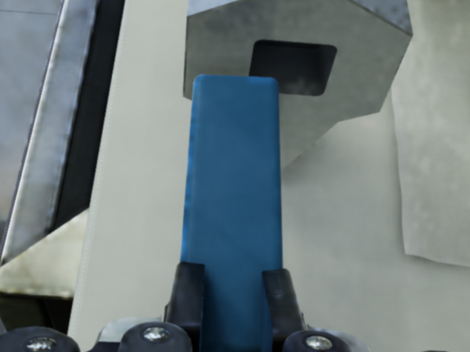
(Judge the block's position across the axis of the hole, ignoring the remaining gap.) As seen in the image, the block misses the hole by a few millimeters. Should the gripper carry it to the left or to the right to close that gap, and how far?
To the right, 16.8 mm

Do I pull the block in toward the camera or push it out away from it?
Push it out away from the camera, 5.1 mm.

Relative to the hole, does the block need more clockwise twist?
Yes.

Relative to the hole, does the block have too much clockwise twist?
No.
